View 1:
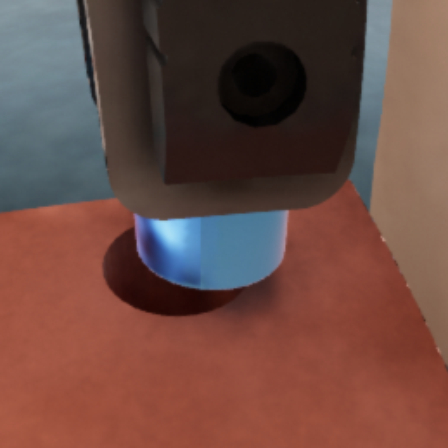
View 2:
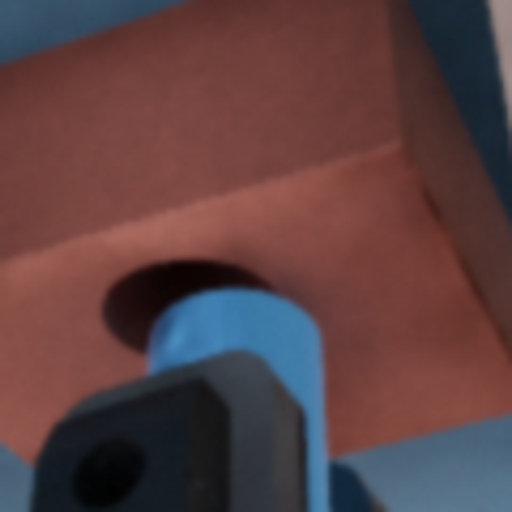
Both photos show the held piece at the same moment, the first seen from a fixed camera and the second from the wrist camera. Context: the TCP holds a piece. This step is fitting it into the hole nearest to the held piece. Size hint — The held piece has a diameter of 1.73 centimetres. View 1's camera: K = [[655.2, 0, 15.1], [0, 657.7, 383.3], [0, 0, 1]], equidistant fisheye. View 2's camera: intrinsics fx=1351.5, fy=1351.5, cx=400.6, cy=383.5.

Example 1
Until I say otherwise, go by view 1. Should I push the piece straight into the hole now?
No. Swing the piece's tail end 5° toward the camera, pivoting on its leading end. Move the piece 4.1 mm left and 1.3 mm away from the camera. Then guide it straight in.
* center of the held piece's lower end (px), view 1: [210, 246]
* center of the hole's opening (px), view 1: [177, 262]
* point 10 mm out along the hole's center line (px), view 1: [174, 194]
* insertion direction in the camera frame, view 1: [0.20, 0.63, 0.75]
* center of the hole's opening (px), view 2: [193, 313]
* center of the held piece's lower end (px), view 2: [235, 342]
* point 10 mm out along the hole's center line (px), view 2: [193, 396]
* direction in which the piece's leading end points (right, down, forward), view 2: [-0.07, -0.80, 0.60]
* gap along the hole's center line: 3.6 mm
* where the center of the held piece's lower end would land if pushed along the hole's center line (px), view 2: [235, 313]
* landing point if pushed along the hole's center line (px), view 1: [210, 269]
